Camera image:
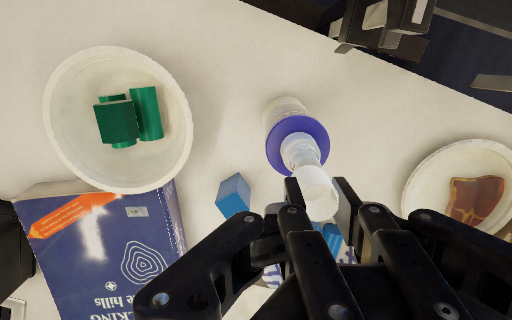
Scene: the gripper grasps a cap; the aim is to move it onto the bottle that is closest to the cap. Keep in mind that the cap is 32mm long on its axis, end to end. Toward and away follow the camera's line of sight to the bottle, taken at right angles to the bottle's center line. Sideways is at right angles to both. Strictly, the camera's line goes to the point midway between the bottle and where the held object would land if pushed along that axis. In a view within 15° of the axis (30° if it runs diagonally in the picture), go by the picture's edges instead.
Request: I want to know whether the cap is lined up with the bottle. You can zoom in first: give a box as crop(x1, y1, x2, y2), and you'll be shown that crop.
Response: crop(260, 130, 360, 230)
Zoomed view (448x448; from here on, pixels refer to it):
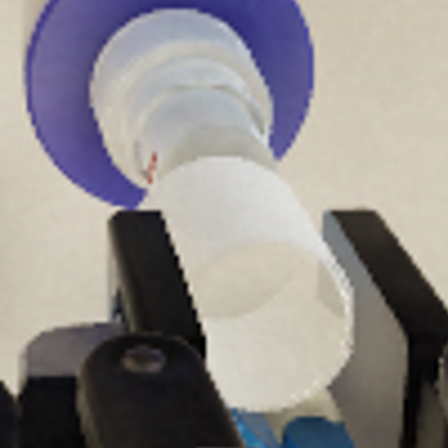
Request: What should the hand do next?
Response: Tilt the cap's tail end 3 degrees left and 5 degrees farther from the camera, pivoting on its leading end. Move the cap 2.9 mm right and 6.9 mm closer to the camera. Then slide it straight on.
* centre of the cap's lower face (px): [218, 242]
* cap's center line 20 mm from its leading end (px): [246, 292]
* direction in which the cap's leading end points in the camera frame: [0.00, -0.23, 0.97]
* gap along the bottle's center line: 2.0 mm
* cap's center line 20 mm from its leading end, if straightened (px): [243, 306]
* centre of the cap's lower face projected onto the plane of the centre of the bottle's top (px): [215, 236]
